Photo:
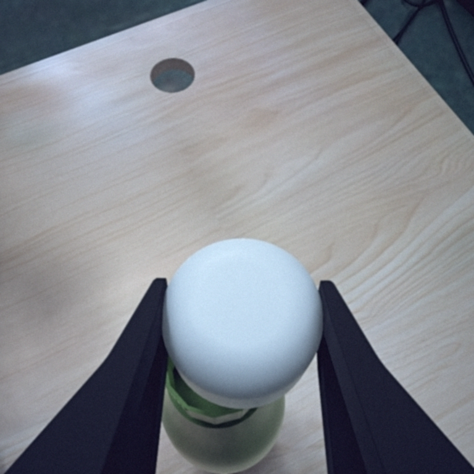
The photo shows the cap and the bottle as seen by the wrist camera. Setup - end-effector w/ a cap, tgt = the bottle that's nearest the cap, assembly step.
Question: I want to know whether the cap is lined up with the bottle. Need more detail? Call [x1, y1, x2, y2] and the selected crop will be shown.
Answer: [130, 200, 370, 440]
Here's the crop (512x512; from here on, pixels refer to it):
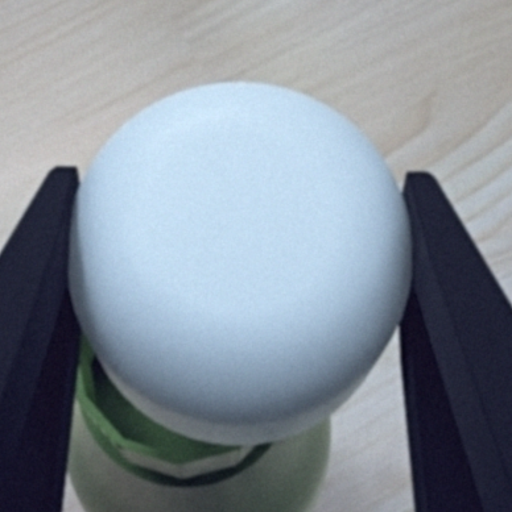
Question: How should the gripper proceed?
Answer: Move the cap 8.3 mm to the left and 2.7 mm toward the bottom of the picture. Then guide it straight on.
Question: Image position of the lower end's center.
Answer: (237, 284)
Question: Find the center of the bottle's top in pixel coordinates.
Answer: (182, 342)
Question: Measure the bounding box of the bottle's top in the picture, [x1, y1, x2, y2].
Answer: [65, 230, 297, 463]
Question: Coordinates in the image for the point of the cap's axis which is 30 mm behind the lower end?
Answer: (243, 220)
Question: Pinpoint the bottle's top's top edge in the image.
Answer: (184, 229)
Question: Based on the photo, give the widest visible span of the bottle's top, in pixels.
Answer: 234 px
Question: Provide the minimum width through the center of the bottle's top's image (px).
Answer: 227 px
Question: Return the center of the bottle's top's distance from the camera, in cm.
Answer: 18.3 cm
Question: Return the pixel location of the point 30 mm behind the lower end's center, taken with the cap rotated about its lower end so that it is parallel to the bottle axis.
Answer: (243, 221)
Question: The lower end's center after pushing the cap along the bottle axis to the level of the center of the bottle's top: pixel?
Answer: (234, 325)
